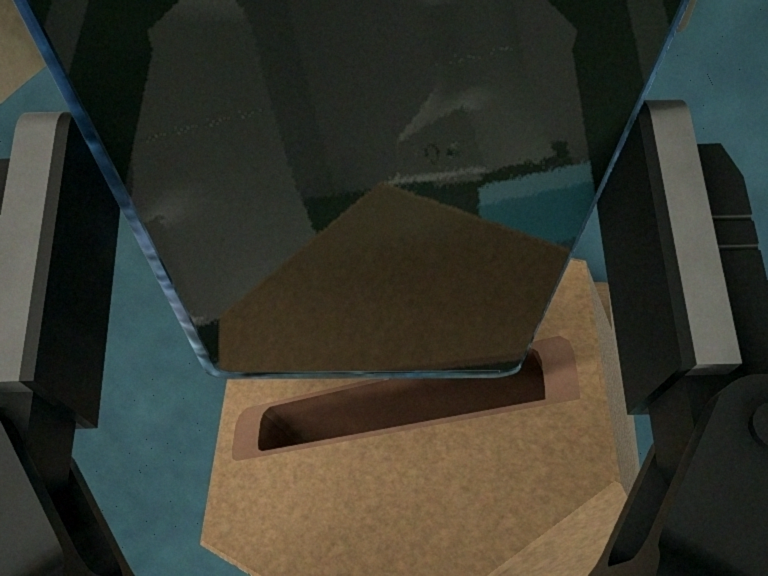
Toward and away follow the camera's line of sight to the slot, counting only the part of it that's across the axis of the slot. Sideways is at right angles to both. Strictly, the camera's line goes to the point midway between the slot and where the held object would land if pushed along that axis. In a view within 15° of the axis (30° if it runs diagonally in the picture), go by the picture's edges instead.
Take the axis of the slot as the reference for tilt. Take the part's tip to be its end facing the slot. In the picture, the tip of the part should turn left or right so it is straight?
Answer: right

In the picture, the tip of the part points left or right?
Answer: left

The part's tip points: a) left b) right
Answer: a

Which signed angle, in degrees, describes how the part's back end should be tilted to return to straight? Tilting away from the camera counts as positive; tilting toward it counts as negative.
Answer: +24°
